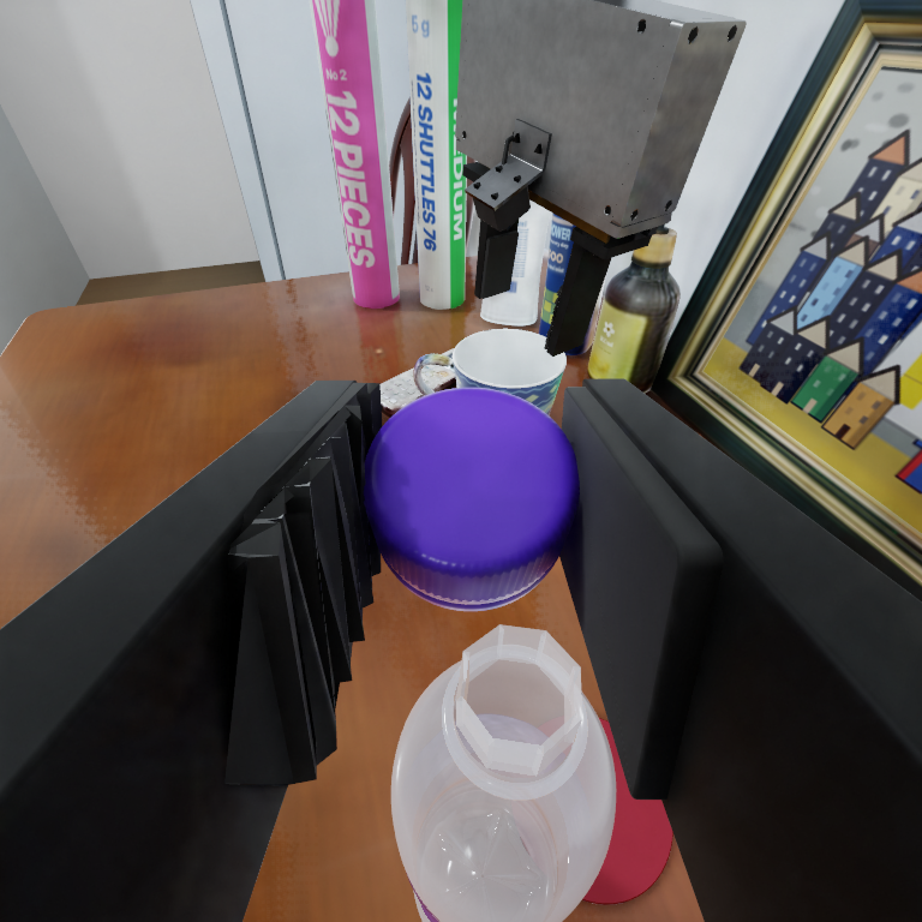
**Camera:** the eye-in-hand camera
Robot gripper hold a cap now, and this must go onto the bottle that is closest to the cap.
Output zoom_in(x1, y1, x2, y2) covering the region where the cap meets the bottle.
zoom_in(190, 410, 650, 870)
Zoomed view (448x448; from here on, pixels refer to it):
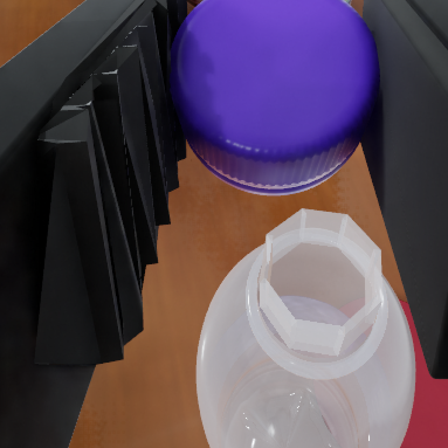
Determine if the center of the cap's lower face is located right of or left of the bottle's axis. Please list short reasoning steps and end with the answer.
Leading end at [272, 106], bottle at [322, 265]
Gap along the axis ≈ 33.4 mm
Pushed straight on, it lands at [270, 209]
Its miss has a component of 56.6 px left
Scale that way ≈ 4.93 px/mm
Offset = 56.6 / 4.93 = 11.5 mm
=> Left
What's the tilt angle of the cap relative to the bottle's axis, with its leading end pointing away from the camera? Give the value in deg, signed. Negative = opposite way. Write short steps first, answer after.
Leading end at [272, 106]
10 mm back along its center line: [273, 76]
If it were straight, that would be at [273, 63]
The difference has a component of 11.6 px closer to the camera
At about 4.74 px/mm, that's 11.6 / 4.74 = 2.4 mm
Its tail end leans asin(2.4 / 10) = 14° that way, so its leading end points farther from the camera
=> 14
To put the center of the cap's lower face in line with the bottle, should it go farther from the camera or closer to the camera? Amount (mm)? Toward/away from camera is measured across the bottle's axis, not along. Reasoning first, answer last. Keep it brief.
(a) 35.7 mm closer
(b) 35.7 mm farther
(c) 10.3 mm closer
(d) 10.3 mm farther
Leading end at [272, 106], bottle at [322, 265]
Gap along the axis ≈ 33.4 mm
Pushed straight on, it lands at [270, 209]
Its miss has a component of 48.3 px farther from the camera
Scale that way ≈ 4.69 px/mm
Offset = 48.3 / 4.69 = 10.3 mm
=> c
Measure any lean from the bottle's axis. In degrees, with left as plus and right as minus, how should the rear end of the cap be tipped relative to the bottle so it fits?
+2°
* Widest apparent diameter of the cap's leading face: 180 px
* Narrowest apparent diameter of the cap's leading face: 163 px
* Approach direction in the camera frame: [0.00, 0.74, 0.68]
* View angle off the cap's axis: 26°
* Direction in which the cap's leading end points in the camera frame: [0.00, 0.55, 0.84]
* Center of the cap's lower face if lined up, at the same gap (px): [340, 168]
